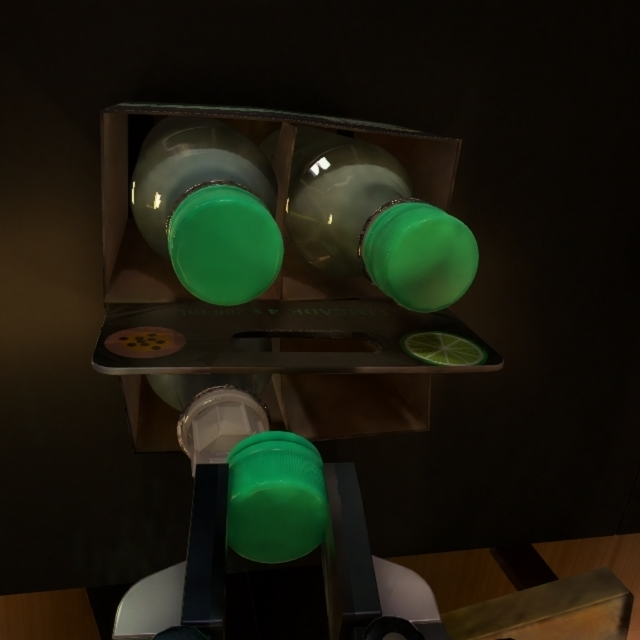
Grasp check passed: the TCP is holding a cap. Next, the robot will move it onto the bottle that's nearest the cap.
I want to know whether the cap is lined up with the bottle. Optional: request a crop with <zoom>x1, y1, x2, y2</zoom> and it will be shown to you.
<zoom>150, 330, 410, 590</zoom>
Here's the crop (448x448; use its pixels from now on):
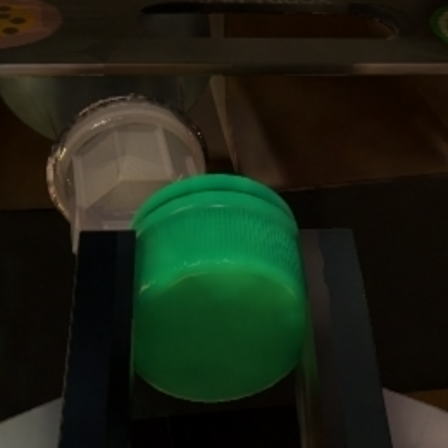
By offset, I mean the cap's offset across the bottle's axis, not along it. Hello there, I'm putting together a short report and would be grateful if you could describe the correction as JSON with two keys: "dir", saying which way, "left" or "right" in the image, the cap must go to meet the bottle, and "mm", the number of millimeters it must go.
{"dir": "left", "mm": 9.8}
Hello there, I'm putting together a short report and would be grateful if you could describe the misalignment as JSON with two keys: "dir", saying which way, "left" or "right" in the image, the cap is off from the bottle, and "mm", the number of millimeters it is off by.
{"dir": "right", "mm": 9.8}
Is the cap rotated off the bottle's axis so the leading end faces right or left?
Right
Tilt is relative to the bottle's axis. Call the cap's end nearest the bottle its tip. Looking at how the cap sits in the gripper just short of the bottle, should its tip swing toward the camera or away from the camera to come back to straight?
Its tip should swing 4.3° away from the camera.
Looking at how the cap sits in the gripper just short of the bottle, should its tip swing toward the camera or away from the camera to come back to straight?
Its tip should swing 4.3° away from the camera.
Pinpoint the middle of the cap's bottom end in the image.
(212, 242)
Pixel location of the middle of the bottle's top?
(140, 228)
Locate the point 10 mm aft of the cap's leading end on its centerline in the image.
(216, 292)
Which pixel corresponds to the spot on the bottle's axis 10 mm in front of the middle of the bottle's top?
(148, 268)
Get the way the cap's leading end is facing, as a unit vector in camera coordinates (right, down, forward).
[-0.12, -0.45, 0.88]
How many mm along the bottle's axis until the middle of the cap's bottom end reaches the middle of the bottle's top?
9.1 mm
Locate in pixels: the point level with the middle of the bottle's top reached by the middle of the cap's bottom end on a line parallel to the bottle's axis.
(202, 207)
